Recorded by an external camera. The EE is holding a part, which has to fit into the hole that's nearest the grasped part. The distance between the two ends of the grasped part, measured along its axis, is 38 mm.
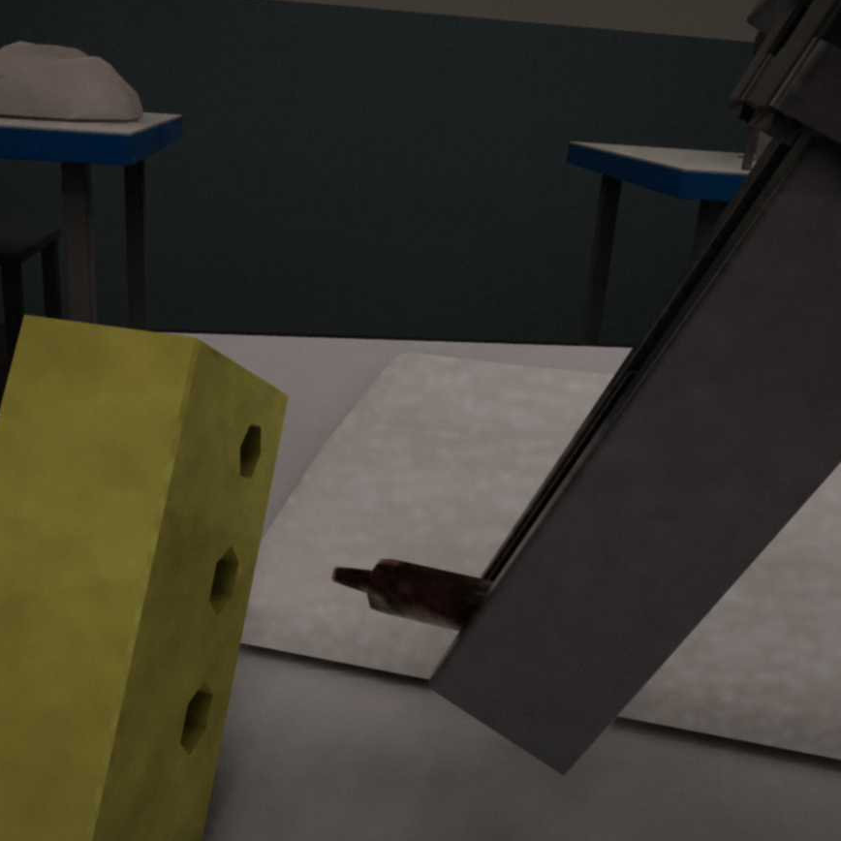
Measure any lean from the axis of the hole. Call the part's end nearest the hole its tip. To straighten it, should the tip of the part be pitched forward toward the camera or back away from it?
The tip should be pitched forward toward the camera.

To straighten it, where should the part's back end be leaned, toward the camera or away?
It should be leaned away from the camera.

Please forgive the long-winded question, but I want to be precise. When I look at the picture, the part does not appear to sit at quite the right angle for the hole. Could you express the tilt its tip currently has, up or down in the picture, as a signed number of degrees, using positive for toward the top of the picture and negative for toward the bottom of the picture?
+2°

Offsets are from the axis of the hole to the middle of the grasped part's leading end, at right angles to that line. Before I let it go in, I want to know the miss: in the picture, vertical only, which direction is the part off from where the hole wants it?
Up

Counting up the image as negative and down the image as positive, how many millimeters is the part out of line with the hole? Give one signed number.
-4 mm

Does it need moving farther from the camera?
No.

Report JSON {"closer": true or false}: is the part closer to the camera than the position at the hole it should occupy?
{"closer": false}

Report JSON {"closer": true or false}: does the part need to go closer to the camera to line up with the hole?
{"closer": true}
